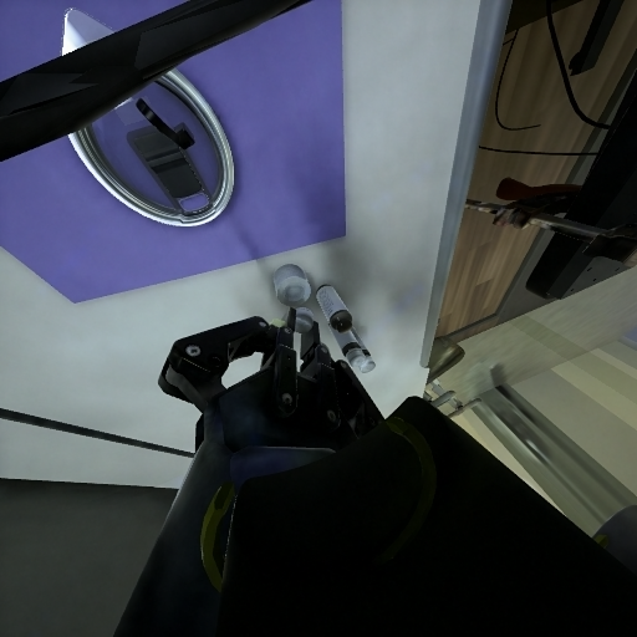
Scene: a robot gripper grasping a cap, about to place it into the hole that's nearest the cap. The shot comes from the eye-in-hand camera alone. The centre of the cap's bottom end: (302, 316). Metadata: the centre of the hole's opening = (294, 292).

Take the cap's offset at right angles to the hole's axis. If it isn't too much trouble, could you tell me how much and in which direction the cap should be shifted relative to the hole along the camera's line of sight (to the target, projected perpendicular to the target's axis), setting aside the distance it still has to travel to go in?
10.3 mm toward the camera

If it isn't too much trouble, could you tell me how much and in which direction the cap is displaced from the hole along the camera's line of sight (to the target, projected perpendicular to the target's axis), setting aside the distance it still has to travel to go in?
10.3 mm away from the camera

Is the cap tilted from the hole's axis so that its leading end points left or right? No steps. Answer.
Right

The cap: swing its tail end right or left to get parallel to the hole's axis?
Right

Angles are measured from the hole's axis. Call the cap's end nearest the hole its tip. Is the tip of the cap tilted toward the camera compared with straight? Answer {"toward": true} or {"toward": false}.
{"toward": false}

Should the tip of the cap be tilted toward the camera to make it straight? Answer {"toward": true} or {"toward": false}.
{"toward": true}
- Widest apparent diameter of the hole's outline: 21 px
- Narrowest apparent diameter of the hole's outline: 18 px
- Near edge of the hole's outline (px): (291, 283)
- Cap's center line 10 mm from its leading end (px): (302, 322)
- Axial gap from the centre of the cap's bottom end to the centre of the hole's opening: 28.4 mm
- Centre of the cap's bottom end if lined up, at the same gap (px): (300, 308)
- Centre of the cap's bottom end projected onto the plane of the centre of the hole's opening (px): (296, 300)
